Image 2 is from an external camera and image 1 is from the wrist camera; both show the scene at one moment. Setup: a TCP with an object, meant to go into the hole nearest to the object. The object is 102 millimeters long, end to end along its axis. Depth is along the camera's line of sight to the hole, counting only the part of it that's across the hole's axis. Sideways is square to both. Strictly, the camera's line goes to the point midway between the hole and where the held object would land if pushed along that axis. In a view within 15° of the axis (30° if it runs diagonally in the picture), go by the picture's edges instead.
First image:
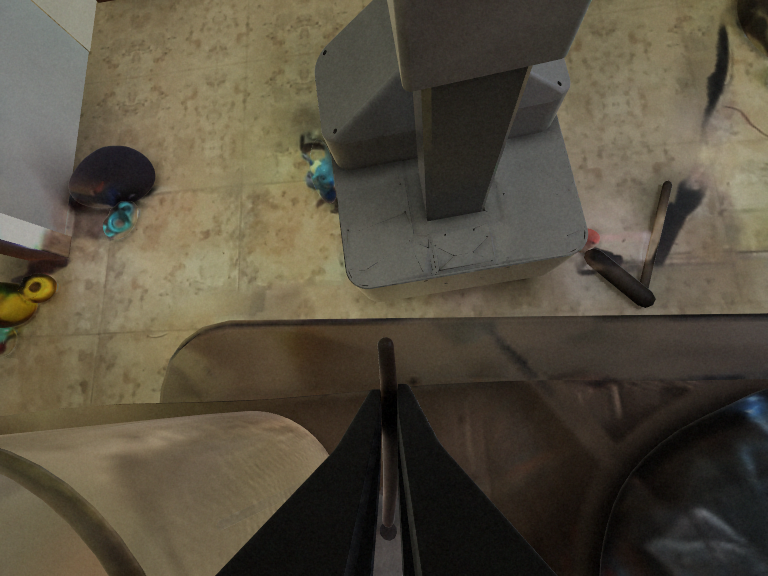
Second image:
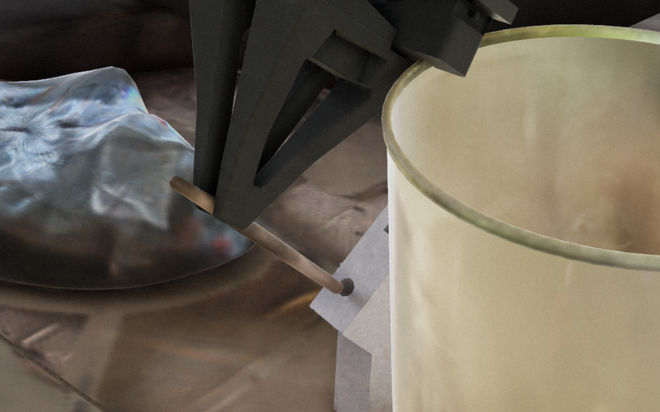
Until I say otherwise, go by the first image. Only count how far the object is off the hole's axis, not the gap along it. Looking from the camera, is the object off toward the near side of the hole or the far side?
Far side
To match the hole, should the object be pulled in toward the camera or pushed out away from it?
Pulled in
